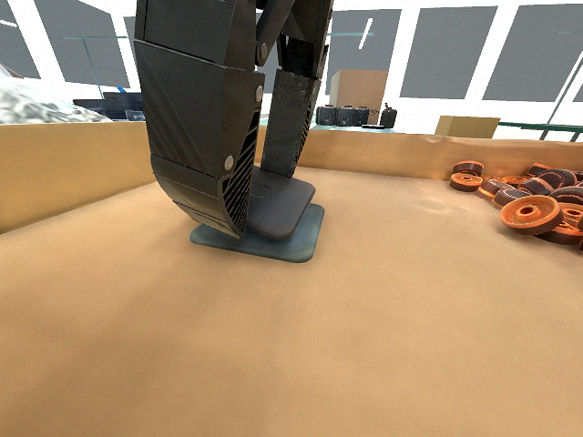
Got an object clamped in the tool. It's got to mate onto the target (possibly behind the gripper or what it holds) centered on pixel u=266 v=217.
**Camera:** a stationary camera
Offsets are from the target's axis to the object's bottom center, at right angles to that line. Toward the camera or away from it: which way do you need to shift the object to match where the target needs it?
Toward

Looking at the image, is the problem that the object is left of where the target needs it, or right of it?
It's left of it.

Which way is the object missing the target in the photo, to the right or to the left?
It's missing it to the left.

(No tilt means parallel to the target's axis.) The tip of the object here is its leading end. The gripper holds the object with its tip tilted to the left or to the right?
The tip is tilted to the left.

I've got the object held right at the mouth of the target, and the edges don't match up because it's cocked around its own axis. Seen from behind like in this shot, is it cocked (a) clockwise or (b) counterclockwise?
a

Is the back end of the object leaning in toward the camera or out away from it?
toward

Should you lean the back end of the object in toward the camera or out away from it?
away

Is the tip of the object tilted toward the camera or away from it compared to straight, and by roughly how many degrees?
Away from the camera, 9.0°
